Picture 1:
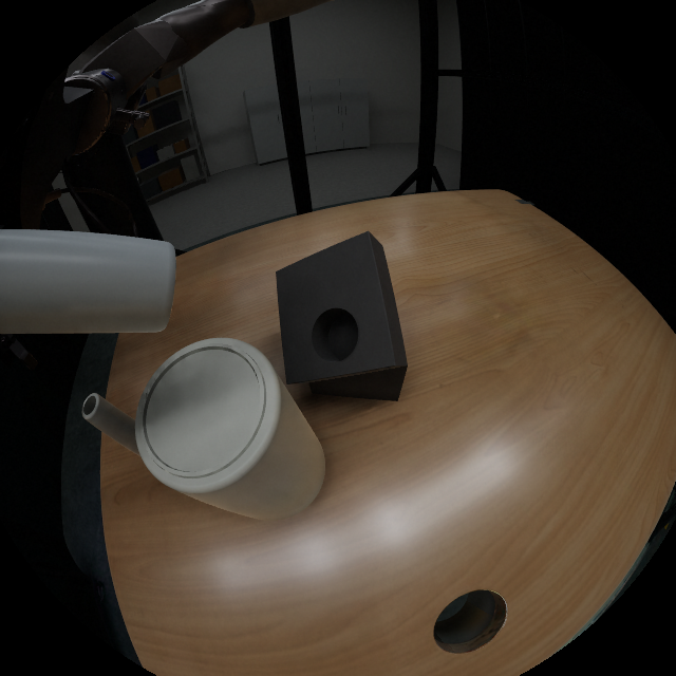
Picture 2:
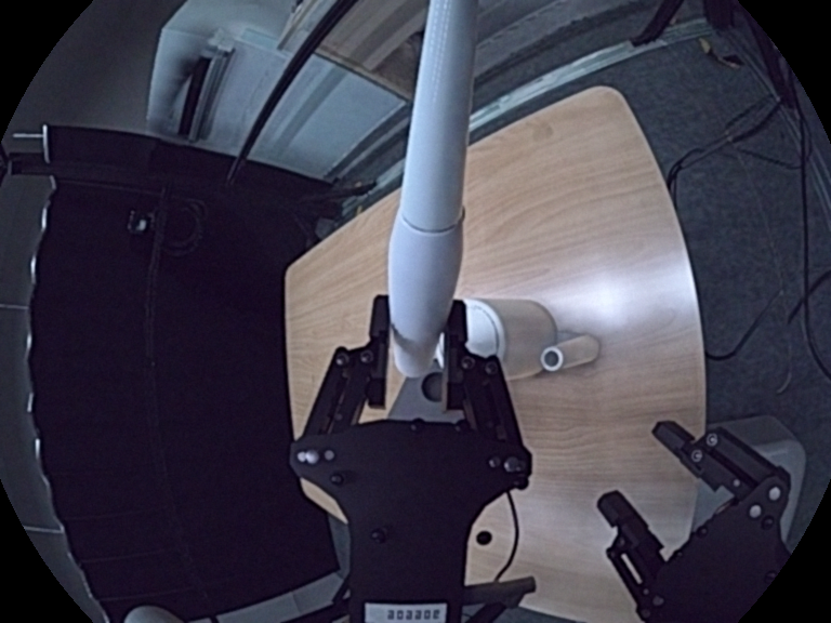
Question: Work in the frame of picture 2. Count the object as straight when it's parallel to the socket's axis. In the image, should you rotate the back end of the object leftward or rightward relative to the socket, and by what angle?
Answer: Leftward, 11.0°
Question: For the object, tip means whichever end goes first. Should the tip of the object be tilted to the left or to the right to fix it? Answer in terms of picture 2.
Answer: The tip should be tilted to the right.
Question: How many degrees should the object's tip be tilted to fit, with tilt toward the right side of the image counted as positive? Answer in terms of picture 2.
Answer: 11.0°
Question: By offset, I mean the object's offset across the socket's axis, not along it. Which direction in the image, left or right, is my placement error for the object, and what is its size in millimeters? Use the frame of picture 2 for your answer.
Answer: Left, 6 mm
